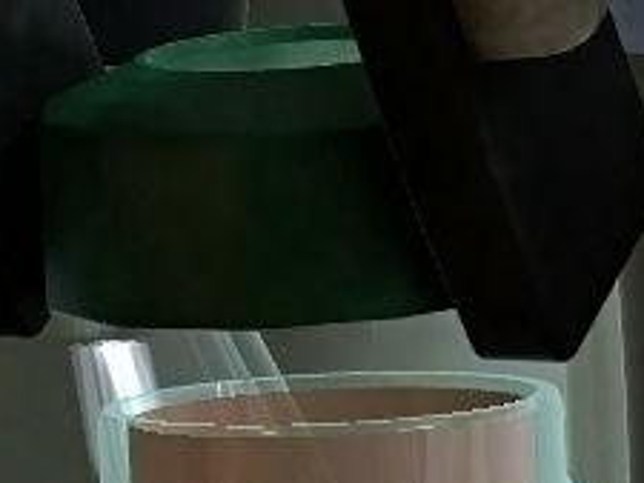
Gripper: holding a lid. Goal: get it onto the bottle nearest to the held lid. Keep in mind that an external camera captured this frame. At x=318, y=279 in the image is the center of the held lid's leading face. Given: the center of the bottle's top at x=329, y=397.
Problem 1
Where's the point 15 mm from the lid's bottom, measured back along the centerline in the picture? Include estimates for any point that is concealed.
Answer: x=302, y=79
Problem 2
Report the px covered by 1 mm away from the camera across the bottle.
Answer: 1.6
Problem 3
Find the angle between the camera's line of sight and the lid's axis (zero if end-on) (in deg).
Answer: 80°
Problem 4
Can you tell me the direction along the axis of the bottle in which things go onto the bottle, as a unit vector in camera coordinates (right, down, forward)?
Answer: [0.04, 0.99, 0.13]
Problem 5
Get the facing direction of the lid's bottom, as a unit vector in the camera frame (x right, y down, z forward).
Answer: [0.08, 0.98, 0.21]
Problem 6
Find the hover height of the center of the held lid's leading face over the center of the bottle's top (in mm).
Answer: 9.1 mm
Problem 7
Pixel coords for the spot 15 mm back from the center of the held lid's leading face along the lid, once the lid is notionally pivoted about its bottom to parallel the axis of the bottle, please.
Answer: x=309, y=78
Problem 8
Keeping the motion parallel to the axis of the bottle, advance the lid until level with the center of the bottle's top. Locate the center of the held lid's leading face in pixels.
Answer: x=323, y=400
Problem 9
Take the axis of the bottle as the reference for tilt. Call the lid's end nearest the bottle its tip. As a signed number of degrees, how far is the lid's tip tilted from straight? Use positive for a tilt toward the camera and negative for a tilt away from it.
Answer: -4°
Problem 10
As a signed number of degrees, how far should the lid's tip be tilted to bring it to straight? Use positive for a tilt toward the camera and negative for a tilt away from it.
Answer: +4°
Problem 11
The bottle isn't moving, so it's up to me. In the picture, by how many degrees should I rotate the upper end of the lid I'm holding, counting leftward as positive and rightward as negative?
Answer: -2°
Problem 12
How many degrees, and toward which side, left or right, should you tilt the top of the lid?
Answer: 2 degrees, right
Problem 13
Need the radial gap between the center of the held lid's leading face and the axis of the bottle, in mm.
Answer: 2.0 mm
